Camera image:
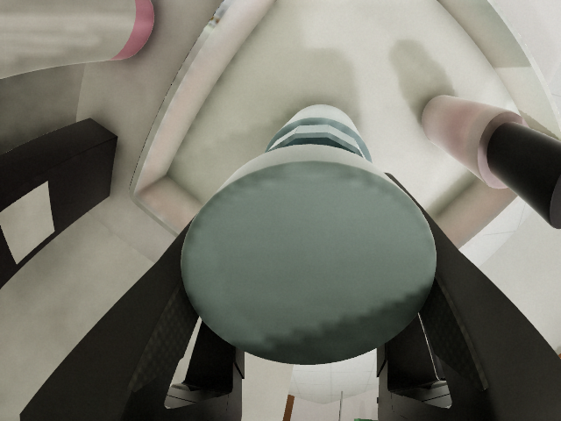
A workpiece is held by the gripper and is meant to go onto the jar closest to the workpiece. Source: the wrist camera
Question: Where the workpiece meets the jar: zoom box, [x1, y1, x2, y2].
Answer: [110, 20, 450, 360]
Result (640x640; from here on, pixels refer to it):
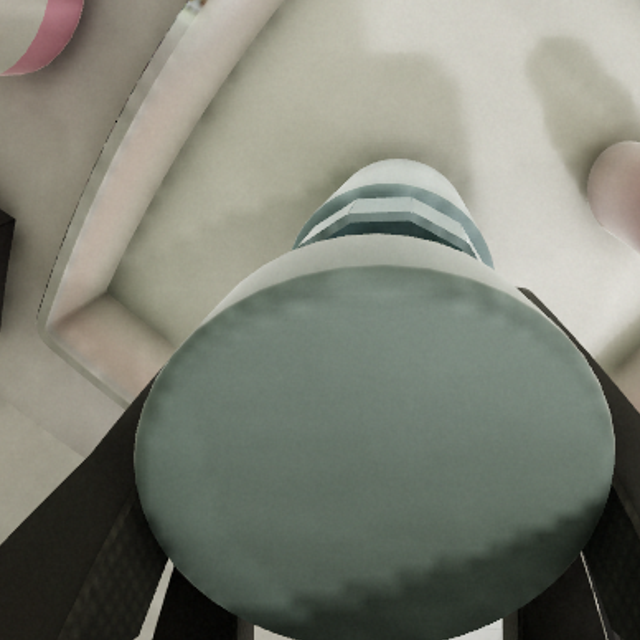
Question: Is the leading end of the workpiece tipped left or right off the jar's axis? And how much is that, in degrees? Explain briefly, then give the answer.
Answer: Leading end at [373, 426]
10 mm back along its center line: [375, 484]
If it were straight, that would be at [363, 491]
The difference has a component of 10.4 px right
At about 10.83 px/mm, that's 10.4 / 10.83 = 1.0 mm
Its rear end leans asin(1.0 / 10) = 6° that way, so its leading end points left
Answer: left, 6°
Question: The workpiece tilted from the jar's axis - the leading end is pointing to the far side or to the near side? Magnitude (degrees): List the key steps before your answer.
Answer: If it were straight, the workpiece would be seen about 38° from end-on
It's seen about 33° from end-on
Its rear end leans 38 - 33 = 5° to the near side, so its leading end points to the far side
Answer: far side, 5°
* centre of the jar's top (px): [385, 321]
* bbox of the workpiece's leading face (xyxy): [188, 233, 556, 553]
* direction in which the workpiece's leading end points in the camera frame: [0.08, -0.41, 0.91]
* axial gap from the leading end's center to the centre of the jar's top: 26.6 mm
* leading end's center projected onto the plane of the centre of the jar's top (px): [388, 322]
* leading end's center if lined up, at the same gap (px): [368, 424]
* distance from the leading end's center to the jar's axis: 0.6 mm
